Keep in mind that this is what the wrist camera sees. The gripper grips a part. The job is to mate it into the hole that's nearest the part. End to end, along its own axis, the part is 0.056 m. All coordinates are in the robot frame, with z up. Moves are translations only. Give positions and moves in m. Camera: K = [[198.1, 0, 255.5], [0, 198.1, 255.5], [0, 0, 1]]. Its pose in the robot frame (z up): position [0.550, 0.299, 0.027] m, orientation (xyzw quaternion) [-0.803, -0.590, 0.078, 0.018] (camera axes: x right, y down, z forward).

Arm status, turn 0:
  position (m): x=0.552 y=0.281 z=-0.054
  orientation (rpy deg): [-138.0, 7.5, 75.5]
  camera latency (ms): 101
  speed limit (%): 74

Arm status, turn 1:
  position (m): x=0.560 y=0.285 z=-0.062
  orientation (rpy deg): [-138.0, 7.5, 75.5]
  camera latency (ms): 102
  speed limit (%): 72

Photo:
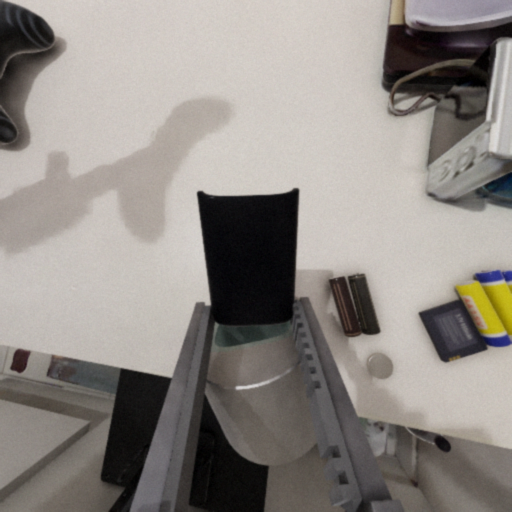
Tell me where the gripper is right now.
x=0.560 y=0.285 z=-0.062
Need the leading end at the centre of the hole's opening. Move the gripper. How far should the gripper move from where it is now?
x=0.006 y=-0.004 z=-0.012
